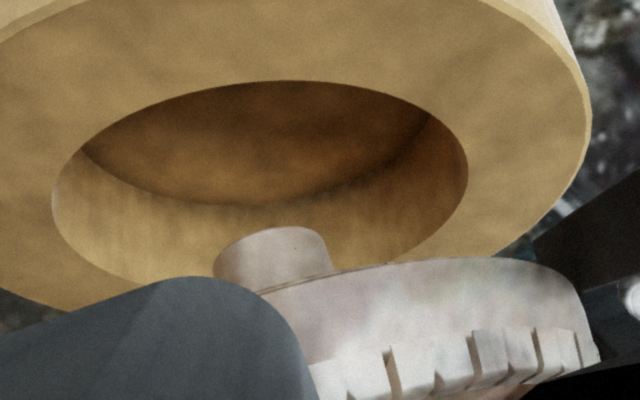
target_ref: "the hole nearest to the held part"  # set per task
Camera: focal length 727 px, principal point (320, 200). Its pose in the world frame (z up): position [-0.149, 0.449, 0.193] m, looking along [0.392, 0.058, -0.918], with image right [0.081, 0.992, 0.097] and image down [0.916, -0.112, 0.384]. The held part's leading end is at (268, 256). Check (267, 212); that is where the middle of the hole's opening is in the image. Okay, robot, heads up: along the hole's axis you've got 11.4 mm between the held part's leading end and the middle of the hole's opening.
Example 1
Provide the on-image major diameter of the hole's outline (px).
419

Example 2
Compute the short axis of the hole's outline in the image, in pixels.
211

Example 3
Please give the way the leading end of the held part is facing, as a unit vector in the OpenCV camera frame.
[-0.28, -0.81, 0.51]

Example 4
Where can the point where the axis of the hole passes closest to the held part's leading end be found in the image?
(272, 269)

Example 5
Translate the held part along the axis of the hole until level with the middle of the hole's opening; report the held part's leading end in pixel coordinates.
(262, 197)

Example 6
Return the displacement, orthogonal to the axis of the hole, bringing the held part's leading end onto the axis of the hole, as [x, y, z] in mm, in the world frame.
[4.5, 0.5, -3.3]

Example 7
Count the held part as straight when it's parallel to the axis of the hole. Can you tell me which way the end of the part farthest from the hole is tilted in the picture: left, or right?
Right

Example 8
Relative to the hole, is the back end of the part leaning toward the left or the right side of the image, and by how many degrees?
Toward the right side, 9 degrees

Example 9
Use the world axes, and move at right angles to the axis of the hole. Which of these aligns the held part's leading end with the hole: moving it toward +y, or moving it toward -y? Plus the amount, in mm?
0.5 mm +y

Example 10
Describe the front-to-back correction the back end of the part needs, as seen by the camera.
Leaning away from the camera

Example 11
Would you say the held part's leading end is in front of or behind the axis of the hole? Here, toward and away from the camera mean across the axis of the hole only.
in front

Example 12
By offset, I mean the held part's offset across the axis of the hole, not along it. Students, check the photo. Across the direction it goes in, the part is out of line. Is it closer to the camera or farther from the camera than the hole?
Closer
